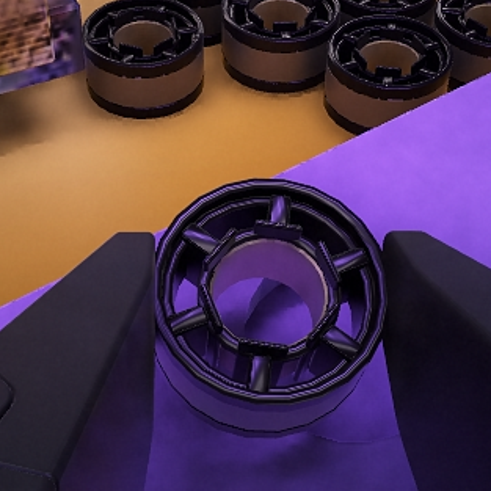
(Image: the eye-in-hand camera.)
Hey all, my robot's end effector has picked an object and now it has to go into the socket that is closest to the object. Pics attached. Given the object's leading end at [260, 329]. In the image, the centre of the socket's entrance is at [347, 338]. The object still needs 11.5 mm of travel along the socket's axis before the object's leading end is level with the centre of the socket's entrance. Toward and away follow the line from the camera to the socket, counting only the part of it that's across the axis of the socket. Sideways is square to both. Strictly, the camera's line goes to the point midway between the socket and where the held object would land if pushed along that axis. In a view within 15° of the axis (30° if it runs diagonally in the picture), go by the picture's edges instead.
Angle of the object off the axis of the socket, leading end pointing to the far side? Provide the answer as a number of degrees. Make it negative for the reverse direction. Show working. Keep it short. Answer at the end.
If it were straight, the object would be seen about 22° from end-on
It's seen about 20° from end-on
Its back end leans 22 - 20 = 2° to the near side, so its leading end points to the far side
Answer: 2

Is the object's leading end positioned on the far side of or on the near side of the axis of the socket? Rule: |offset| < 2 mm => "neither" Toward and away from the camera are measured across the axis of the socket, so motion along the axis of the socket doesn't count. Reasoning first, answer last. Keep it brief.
Leading end at [260, 329], socket at [347, 338]
Gap along the axis ≈ 11.5 mm
Pushed straight in, it lands at [251, 361]
Its miss has a component of 56.1 px to the near side
Scale that way ≈ 7.33 px/mm
Offset = 56.1 / 7.33 = 7.7 mm
Answer: near side
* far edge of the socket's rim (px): [378, 251]
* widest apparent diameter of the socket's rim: 212 px
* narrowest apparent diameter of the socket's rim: 193 px
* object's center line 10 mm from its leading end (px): [267, 298]
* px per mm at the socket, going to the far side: 7.2
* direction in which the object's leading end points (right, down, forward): [-0.05, 0.47, 0.88]
